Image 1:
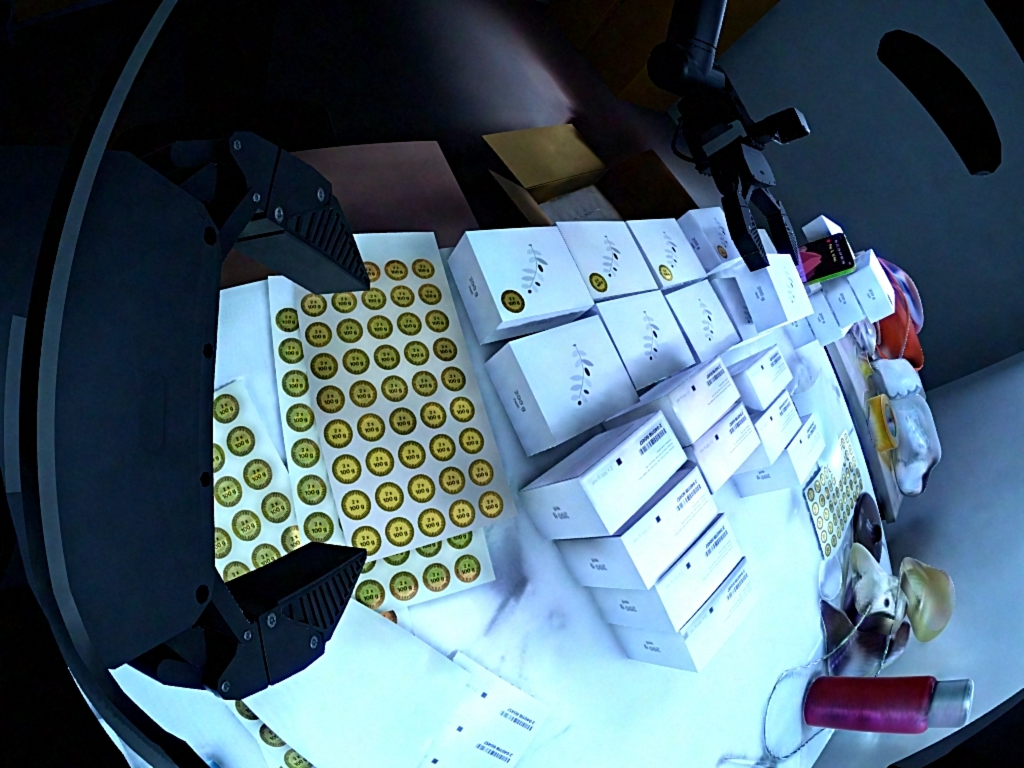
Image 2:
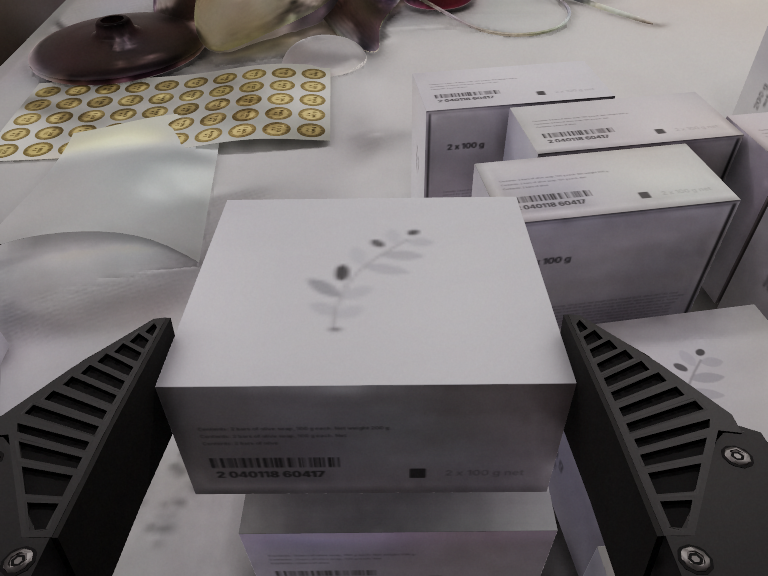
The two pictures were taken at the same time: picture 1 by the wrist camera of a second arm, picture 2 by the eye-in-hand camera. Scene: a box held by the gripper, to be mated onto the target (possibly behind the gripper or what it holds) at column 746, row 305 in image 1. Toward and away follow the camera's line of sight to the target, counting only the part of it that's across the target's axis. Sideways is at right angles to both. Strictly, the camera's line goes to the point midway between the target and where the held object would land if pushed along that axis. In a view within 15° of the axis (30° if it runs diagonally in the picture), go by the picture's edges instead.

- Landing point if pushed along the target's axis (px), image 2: (375, 418)
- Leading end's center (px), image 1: (761, 297)
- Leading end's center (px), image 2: (372, 380)
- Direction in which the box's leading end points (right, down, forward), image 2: [0.01, 0.77, 0.63]
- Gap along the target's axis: 22.7 mm
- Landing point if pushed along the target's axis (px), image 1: (748, 305)
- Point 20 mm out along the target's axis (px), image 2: (394, 384)
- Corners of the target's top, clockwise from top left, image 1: (714, 278), (748, 275), (774, 330), (743, 341)
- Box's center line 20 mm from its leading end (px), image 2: (371, 338)
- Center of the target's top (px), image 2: (395, 417)
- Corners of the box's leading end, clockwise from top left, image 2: (247, 300), (502, 297), (547, 492), (194, 494)
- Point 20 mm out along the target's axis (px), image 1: (757, 299)
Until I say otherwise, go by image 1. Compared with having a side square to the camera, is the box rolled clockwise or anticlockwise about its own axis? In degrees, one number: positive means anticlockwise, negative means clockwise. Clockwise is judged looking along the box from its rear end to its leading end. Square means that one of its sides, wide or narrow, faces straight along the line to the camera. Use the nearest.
-6
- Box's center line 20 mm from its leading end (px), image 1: (773, 292)
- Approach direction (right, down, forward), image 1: [-0.45, 0.32, 0.84]
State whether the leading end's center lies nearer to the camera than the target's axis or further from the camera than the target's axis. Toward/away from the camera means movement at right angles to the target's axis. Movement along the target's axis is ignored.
Further
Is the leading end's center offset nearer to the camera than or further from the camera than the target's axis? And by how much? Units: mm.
7.6 mm further
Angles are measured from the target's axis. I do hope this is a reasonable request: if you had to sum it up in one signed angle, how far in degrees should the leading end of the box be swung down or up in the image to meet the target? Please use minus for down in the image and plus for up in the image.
-4°
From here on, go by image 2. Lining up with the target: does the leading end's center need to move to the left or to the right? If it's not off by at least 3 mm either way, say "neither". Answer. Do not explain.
Right
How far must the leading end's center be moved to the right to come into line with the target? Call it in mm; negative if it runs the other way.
+7.6
